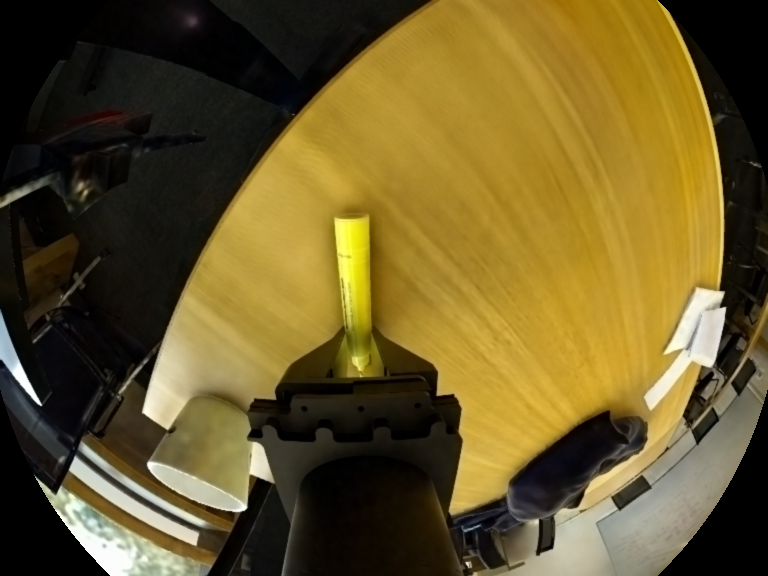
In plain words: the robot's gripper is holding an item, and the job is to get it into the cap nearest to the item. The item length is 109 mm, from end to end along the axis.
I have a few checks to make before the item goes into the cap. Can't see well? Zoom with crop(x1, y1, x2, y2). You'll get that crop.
crop(300, 310, 400, 410)
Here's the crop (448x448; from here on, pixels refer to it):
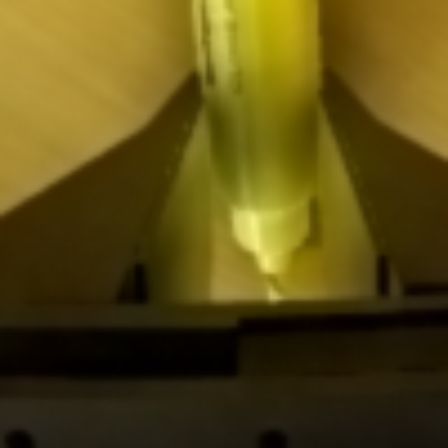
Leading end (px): (275, 270)
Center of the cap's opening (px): (315, 271)
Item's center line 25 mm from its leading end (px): (265, 150)
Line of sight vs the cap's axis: 45°
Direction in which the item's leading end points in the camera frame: [0.01, 0.89, 0.45]
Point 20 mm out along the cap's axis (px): (309, 178)
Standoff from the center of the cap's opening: 0.7 mm
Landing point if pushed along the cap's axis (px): (275, 274)
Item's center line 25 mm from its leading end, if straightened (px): (264, 151)
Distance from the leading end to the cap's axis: 6.4 mm
